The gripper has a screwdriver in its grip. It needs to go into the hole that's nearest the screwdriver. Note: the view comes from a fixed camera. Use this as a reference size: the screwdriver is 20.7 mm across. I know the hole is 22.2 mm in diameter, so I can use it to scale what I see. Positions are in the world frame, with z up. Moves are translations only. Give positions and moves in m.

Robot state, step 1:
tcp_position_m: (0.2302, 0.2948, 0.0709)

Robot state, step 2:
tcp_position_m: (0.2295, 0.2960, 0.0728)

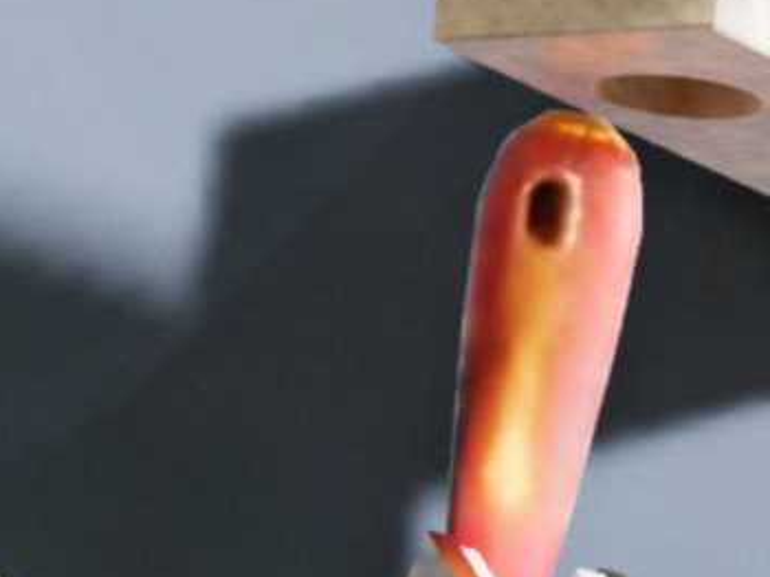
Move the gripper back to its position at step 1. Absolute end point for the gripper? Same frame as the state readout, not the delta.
(0.2302, 0.2948, 0.0709)
